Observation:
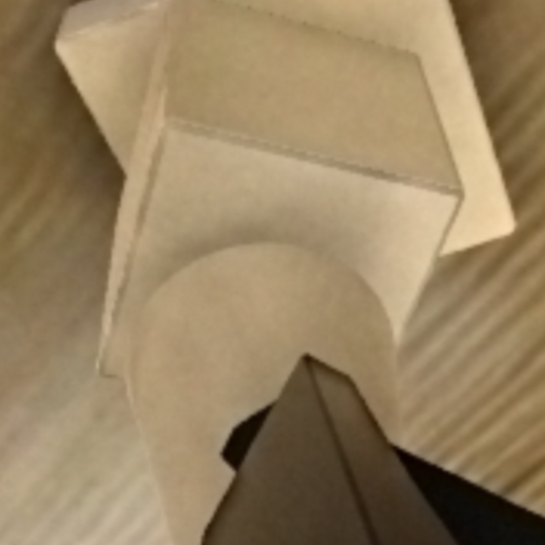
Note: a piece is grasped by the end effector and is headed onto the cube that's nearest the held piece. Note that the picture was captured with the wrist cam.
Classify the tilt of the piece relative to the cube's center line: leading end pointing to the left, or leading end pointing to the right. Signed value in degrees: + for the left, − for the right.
4
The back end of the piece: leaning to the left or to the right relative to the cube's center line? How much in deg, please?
4° right
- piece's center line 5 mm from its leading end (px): (267, 392)
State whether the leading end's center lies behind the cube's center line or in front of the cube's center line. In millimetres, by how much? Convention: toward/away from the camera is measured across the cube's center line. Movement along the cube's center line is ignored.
1.0 mm behind
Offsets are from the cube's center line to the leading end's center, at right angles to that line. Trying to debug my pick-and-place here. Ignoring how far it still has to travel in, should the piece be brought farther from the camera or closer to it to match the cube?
Closer
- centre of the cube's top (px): (274, 290)
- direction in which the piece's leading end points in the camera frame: [-0.14, -0.42, 0.90]
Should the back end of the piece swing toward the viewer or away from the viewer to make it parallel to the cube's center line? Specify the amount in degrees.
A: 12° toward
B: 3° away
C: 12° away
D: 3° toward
C
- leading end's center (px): (262, 363)
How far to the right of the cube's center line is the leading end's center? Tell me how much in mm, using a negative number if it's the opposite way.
-1.5
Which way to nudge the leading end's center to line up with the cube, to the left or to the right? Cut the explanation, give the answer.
right
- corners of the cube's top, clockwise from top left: (159, 118), (473, 192), (364, 425), (93, 378)
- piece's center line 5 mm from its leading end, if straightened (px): (264, 402)
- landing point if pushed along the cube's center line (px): (258, 298)
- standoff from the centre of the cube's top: 9.4 mm
